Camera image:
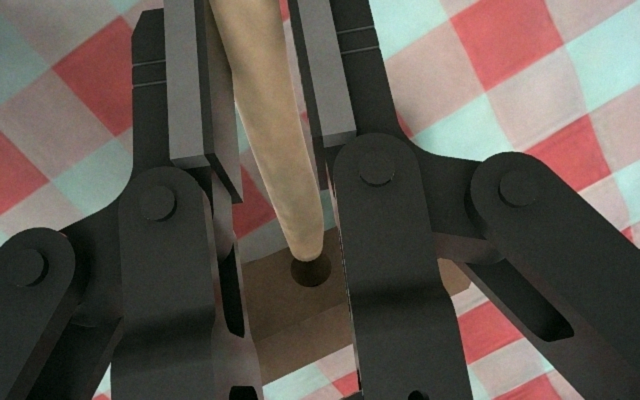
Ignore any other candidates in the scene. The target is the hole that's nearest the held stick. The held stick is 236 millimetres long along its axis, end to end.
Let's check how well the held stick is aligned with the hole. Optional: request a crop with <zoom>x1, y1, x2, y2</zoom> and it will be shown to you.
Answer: <zoom>220, 130, 410, 320</zoom>
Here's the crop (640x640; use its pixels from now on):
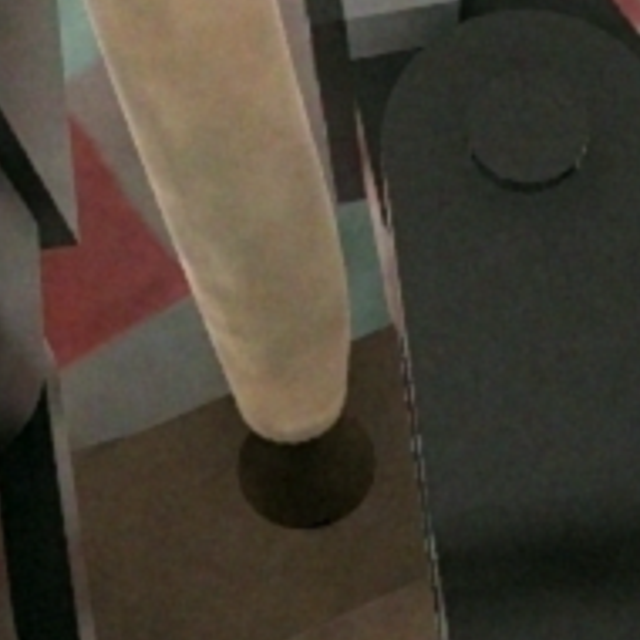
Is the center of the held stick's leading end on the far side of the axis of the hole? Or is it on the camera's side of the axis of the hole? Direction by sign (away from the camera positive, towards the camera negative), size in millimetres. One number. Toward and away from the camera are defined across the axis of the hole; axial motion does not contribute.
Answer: 6.1
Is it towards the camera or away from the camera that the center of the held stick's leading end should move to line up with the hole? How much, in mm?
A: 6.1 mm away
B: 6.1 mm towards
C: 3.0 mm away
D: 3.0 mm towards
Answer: B
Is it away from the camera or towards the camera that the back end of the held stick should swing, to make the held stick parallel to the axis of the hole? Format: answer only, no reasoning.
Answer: away
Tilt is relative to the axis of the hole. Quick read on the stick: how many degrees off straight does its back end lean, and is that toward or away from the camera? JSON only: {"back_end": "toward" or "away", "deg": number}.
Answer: {"back_end": "toward", "deg": 4}
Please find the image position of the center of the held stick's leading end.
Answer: (291, 392)
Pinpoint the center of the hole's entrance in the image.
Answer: (306, 465)
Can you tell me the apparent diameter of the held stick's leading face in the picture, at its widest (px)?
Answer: 110 px
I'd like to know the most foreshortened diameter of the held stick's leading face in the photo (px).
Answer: 101 px
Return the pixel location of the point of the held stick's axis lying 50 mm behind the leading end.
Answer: (244, 171)
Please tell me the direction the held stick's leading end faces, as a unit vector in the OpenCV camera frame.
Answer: [0.06, 0.47, 0.88]
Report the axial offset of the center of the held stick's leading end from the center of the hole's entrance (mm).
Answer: 6.6 mm
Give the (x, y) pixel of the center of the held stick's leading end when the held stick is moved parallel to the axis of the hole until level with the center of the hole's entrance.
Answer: (296, 418)
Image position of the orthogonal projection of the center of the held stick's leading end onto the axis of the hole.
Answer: (301, 440)
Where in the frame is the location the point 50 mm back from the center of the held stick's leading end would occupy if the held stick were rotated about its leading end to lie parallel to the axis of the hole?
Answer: (244, 136)
